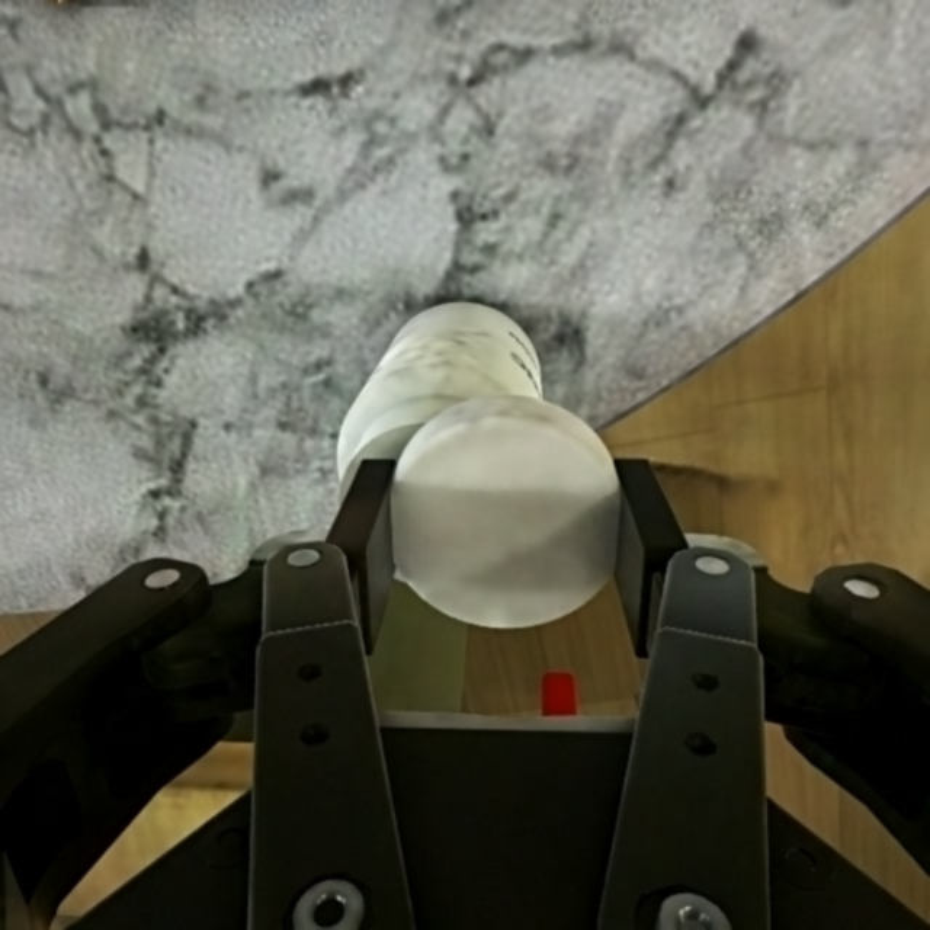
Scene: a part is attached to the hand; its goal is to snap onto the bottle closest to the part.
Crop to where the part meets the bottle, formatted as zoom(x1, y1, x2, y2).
zoom(260, 160, 760, 660)
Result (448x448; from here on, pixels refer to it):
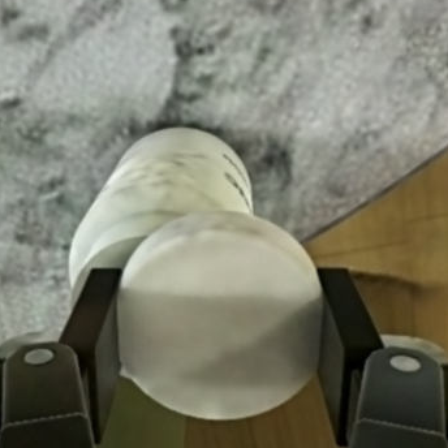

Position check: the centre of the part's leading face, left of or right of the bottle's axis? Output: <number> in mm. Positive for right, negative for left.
15.3

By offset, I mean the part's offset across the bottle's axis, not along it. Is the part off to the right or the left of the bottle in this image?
The right

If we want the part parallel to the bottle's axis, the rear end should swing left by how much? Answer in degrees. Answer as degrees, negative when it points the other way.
0

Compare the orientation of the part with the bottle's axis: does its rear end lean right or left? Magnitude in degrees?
0°

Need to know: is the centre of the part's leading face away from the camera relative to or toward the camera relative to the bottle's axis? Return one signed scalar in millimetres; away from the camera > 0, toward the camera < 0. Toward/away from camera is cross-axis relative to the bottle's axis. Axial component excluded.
-7.1

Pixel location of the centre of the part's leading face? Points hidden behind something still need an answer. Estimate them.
[219, 305]

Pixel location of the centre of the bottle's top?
[153, 313]

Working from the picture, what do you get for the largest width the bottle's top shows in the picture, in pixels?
166

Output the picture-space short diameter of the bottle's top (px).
145

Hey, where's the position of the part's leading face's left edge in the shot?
[119, 291]

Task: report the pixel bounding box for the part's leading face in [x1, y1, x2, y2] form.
[118, 209, 321, 389]

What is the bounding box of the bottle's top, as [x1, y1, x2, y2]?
[71, 235, 236, 383]

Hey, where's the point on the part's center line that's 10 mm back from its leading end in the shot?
[218, 327]

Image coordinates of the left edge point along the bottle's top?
[69, 301]

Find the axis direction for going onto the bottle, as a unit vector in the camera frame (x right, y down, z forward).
[0.07, -0.42, 0.91]

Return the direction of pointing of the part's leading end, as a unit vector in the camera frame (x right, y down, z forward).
[0.06, -0.42, 0.91]

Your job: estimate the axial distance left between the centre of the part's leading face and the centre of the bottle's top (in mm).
4.6

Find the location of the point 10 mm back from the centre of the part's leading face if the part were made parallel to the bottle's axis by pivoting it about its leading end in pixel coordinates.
[218, 327]

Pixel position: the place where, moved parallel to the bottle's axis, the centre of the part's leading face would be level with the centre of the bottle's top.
[219, 296]
